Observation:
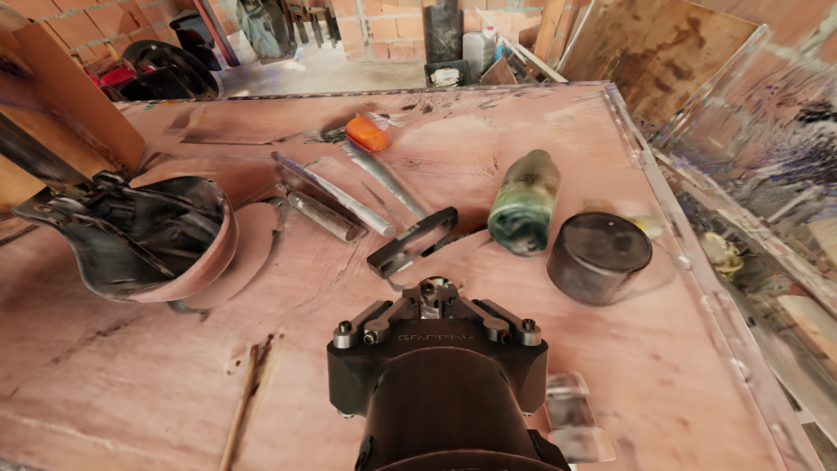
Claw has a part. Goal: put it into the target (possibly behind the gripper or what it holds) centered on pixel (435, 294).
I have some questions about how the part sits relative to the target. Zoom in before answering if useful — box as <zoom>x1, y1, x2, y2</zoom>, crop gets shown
<zoom>390, 260, 490, 360</zoom>
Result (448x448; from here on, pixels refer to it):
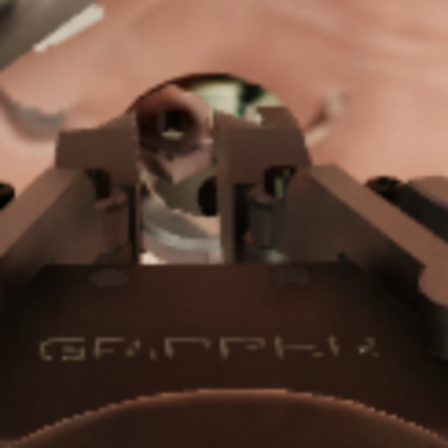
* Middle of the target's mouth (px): [207, 153]
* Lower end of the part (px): [171, 147]
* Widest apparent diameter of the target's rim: 135 px
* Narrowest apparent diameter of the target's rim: 119 px
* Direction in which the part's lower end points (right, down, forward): [0.01, 0.63, 0.77]
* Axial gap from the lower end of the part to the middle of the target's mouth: 3.7 mm
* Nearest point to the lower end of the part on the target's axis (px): [206, 143]
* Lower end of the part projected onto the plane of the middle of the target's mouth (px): [173, 156]
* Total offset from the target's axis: 6.4 mm
